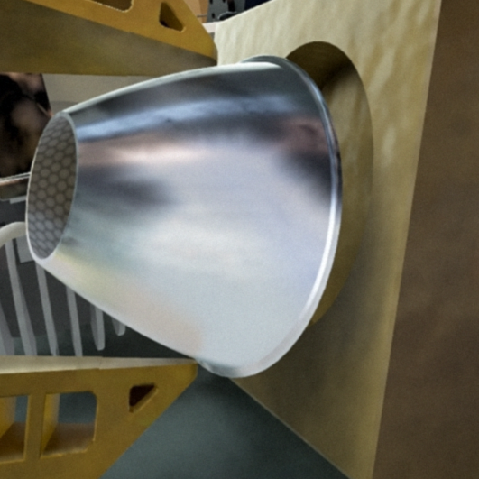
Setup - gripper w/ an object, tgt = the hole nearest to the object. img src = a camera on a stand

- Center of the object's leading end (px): (236, 213)
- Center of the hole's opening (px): (289, 187)
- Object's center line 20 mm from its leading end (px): (161, 202)
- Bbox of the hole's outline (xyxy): [231, 41, 373, 334]
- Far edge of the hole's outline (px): (233, 182)
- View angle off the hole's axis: 63°
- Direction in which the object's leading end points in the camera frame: [0.83, 0.13, 0.55]
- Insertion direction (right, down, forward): [0.91, 0.12, 0.41]
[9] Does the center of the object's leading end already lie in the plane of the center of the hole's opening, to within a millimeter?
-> No
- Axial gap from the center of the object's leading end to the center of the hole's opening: 18.4 mm
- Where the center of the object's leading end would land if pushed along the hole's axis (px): (303, 221)
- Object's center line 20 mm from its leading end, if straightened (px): (155, 203)
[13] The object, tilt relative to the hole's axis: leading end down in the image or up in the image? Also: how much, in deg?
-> Down, 1°
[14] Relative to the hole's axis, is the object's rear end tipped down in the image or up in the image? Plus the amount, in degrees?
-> Up, 1°
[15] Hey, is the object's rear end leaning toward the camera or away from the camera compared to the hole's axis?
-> Toward
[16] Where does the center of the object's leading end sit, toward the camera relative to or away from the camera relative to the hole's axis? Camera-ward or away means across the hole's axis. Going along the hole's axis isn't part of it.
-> Toward
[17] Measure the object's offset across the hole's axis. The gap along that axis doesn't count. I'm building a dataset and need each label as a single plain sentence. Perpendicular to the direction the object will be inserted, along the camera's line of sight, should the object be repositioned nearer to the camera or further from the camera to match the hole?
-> It should be repositioned further from the camera.
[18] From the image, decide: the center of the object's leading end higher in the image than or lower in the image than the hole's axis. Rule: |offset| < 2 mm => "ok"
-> Lower
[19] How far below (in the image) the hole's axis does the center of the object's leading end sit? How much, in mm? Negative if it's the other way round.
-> 8.2
